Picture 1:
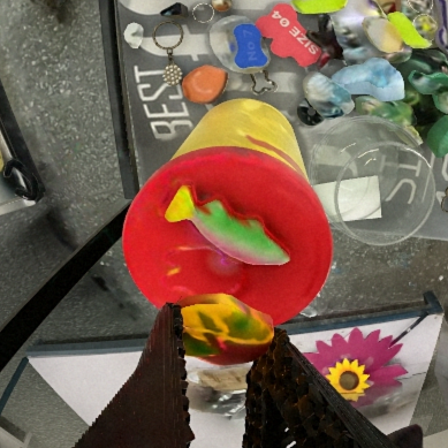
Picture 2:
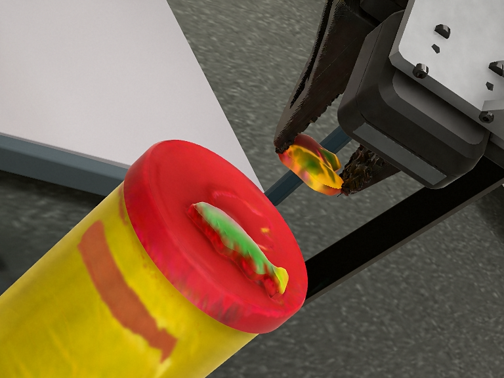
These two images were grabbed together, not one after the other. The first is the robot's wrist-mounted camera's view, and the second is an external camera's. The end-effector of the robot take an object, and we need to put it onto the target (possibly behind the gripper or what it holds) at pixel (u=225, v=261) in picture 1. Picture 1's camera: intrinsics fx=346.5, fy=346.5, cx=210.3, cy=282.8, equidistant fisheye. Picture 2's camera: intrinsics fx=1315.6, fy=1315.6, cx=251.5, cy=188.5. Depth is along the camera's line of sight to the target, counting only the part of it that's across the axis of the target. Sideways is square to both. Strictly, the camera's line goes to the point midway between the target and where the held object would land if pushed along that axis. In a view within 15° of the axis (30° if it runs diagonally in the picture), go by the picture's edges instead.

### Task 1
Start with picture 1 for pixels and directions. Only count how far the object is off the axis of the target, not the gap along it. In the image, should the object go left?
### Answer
Yes

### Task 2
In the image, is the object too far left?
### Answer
No

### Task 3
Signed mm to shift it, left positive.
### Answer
0.9 mm

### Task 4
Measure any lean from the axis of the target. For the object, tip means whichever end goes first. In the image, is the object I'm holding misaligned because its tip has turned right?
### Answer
No

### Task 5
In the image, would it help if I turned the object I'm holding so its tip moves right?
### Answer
Yes

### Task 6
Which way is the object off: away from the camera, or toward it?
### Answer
toward
